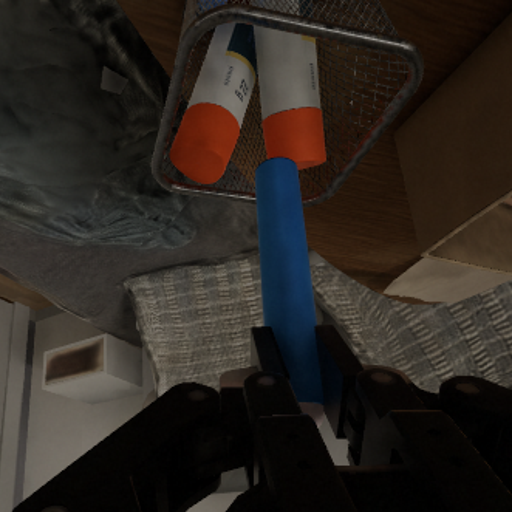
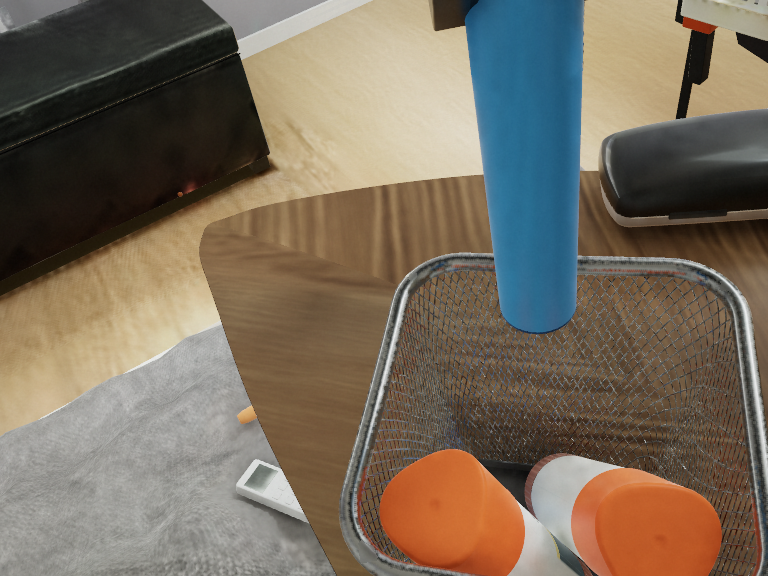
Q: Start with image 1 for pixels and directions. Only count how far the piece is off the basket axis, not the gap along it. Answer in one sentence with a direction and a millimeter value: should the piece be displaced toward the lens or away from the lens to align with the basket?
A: It should be displaced 8.8 mm away from the lens.
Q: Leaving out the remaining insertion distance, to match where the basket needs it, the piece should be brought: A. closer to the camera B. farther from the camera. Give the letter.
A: B
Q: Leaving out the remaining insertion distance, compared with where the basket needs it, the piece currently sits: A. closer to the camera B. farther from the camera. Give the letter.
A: A
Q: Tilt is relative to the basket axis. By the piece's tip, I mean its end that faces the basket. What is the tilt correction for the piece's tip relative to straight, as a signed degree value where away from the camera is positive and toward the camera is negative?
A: -1.6°
